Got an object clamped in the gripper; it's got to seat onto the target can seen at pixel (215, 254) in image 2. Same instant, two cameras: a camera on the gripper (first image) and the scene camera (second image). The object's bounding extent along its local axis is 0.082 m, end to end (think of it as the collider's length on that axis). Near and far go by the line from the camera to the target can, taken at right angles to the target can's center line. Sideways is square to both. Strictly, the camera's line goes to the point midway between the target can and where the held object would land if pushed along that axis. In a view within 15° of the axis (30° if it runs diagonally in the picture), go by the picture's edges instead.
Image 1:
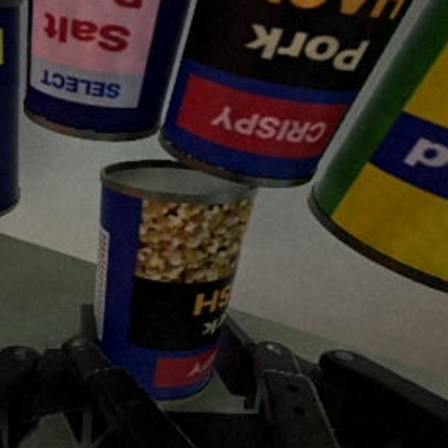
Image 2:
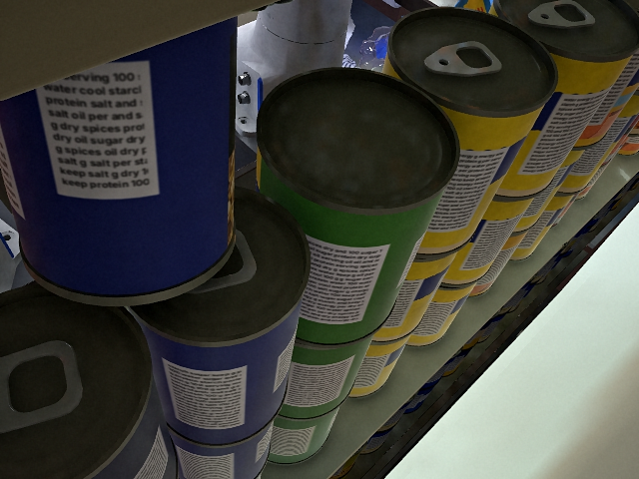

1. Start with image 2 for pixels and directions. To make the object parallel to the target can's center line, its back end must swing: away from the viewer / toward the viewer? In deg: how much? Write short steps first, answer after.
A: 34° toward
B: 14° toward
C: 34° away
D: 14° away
If it were straight, the object would be seen about 39° from end-on
It's seen about 53° from end-on
Its back end leans 53 - 39 = 14° away from the viewer, so its leading end points toward the viewer
So: B
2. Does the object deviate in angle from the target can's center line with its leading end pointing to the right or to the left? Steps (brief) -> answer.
Leading end at (133, 234)
30 mm back along its center line: (121, 131)
If it were straight, that would be at (116, 150)
The difference has a component of 5.7 px to the right
At about 4.69 px/mm, that's 5.7 / 4.69 = 1.2 mm
Its back end leans asin(1.2 / 30) = 2° that way, so its leading end points to the left
So: Left
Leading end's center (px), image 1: (177, 173)
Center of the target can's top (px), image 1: (232, 151)
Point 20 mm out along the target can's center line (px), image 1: (213, 201)
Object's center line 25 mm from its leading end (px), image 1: (167, 241)
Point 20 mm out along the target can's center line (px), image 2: (214, 206)
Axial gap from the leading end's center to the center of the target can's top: 6.5 mm
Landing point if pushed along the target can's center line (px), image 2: (136, 249)
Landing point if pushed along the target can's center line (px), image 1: (182, 155)
